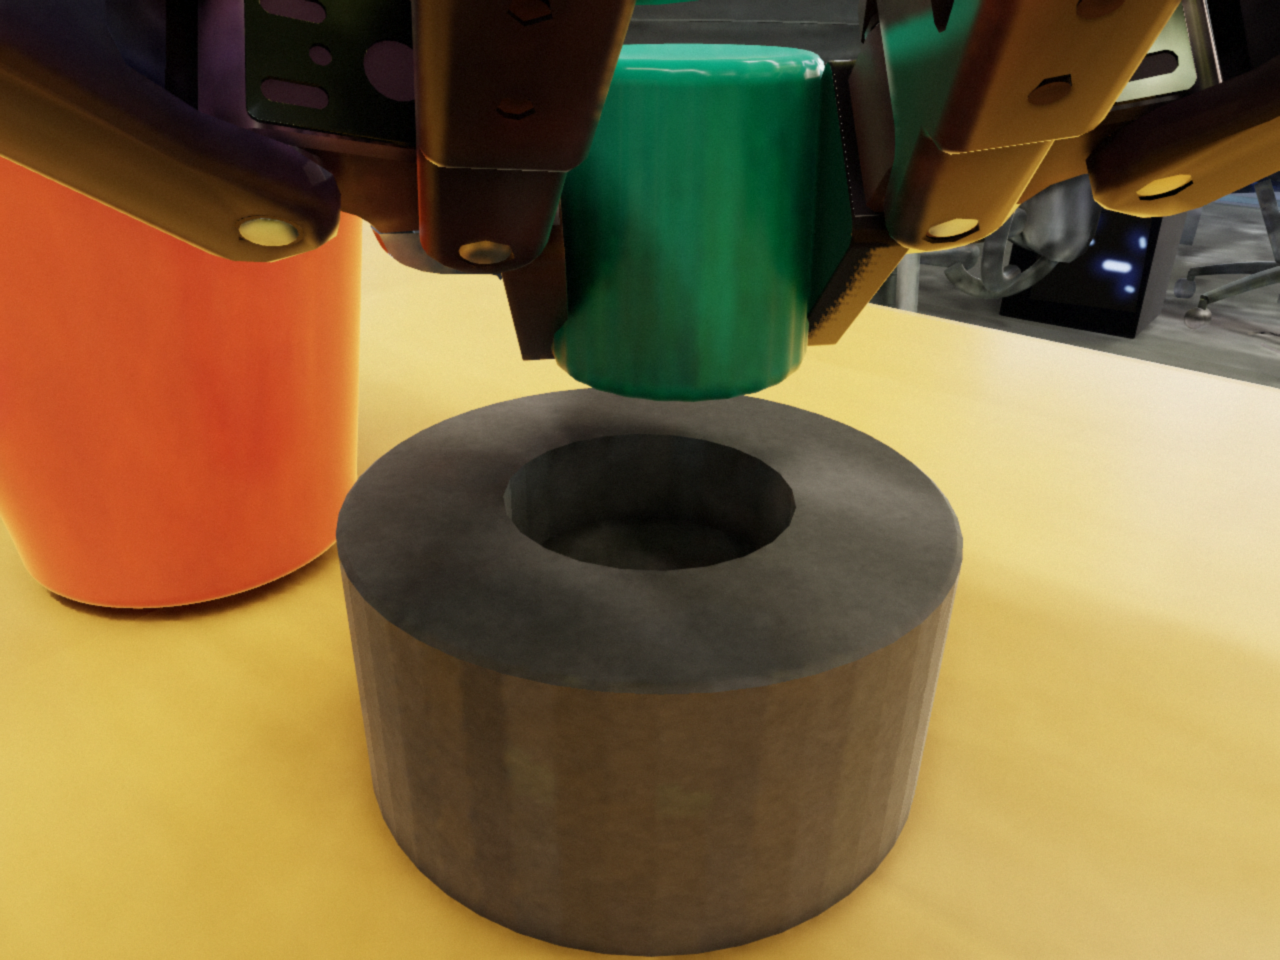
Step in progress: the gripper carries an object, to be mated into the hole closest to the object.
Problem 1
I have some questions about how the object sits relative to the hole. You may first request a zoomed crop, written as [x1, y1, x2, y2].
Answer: [270, 0, 1030, 760]
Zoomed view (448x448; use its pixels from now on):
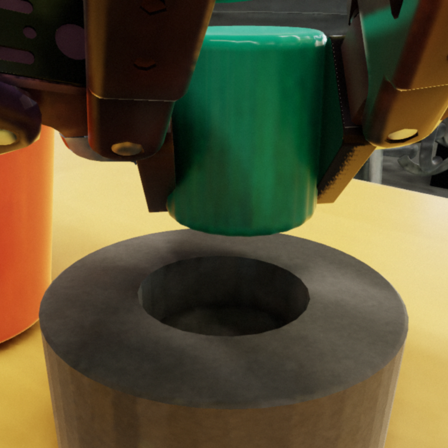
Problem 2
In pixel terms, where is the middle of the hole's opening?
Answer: (223, 290)
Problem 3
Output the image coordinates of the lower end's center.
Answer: (240, 210)
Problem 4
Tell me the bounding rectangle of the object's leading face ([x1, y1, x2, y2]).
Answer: [166, 186, 315, 239]
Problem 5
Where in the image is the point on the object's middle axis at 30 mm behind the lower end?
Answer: (242, 73)
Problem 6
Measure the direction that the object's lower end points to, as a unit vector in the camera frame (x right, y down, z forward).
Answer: [0.00, 0.88, 0.47]
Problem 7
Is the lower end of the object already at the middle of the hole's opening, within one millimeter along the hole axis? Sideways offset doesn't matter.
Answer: No
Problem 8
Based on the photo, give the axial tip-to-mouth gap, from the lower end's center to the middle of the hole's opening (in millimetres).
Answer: 13 mm
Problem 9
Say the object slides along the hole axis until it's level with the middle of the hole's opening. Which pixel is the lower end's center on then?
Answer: (238, 261)
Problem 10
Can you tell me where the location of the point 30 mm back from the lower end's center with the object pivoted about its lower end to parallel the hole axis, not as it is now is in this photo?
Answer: (245, 73)
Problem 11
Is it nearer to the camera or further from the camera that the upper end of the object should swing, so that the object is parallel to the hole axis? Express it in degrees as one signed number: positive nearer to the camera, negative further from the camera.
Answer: -1
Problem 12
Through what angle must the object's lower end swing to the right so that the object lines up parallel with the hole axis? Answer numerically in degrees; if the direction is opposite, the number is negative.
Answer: -1
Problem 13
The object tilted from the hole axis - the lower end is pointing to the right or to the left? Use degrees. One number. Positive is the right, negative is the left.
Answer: 1
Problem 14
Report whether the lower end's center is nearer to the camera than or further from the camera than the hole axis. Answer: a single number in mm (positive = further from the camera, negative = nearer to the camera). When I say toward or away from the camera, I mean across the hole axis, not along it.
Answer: 16
